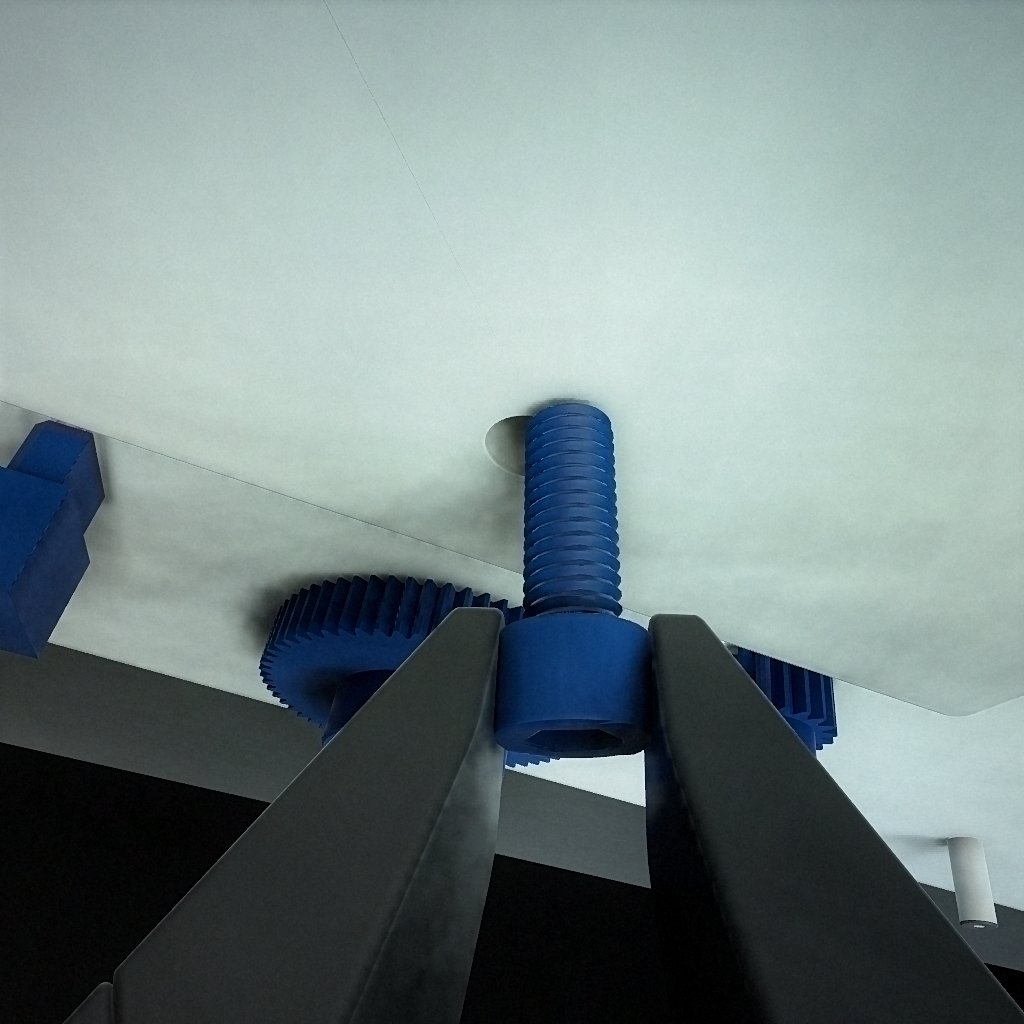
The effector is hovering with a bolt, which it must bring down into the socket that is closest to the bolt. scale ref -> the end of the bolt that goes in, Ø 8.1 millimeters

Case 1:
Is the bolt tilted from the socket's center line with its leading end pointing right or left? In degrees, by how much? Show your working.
Leading end at [569, 429]
20 mm back along its center line: [572, 635]
If it were straight, that would be at [541, 620]
The difference has a component of 34.7 px right
At about 12.7 px/mm, that's 34.7 / 12.7 = 2.7 mm
Its rear end leans asin(2.7 / 20) = 8° that way, so its leading end points left
Final answer: left, 8°

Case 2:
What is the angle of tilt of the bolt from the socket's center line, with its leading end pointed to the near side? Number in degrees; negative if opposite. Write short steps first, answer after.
If it were straight, the bolt would be seen about 48° from end-on
It's seen about 55° from end-on
Its rear end leans 55 - 48 = 7° to the far side, so its leading end points to the near side
Final answer: 7

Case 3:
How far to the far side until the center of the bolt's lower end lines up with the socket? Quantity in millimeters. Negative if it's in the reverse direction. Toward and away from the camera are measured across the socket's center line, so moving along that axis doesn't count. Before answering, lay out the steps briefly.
Leading end at [569, 429], socket at [531, 448]
Gap along the axis ≈ 1.0 mm
Pushed straight in, it lands at [570, 421]
Its miss has a component of 32.8 px to the near side
Scale that way ≈ 6.93 px/mm
Offset = 32.8 / 6.93 = 4.7 mm
Final answer: 4.7
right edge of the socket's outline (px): [576, 456]
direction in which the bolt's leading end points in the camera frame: [0.02, -0.88, 0.48]
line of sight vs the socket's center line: 50°
